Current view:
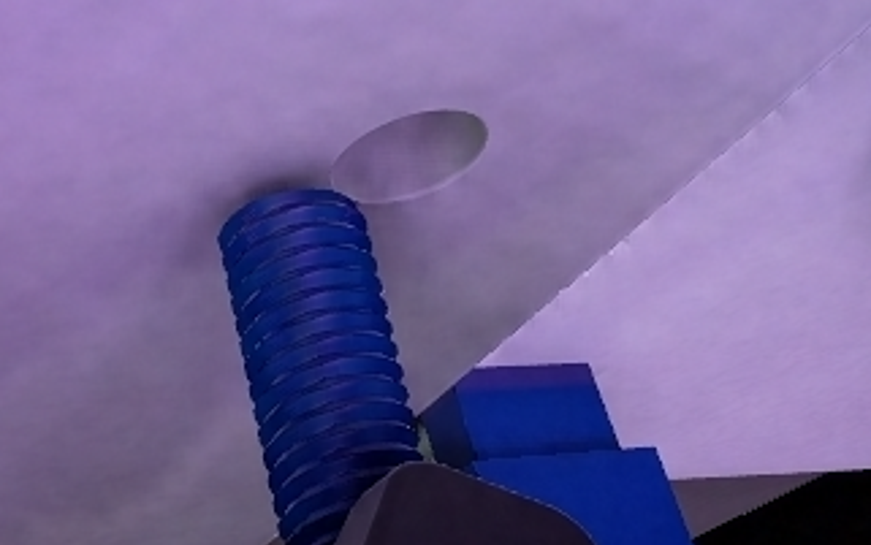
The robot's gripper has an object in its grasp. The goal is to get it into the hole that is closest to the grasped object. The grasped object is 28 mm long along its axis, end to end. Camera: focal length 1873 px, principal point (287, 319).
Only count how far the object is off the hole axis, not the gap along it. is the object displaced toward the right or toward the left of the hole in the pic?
toward the left

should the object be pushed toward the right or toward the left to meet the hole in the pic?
toward the right

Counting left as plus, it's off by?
7.4 mm

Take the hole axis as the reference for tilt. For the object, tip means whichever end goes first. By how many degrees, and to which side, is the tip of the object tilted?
3° to the right

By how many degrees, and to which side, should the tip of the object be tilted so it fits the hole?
3° to the left

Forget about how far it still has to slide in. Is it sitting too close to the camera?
Yes

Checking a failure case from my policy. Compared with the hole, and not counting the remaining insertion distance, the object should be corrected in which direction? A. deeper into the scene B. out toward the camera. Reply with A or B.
A
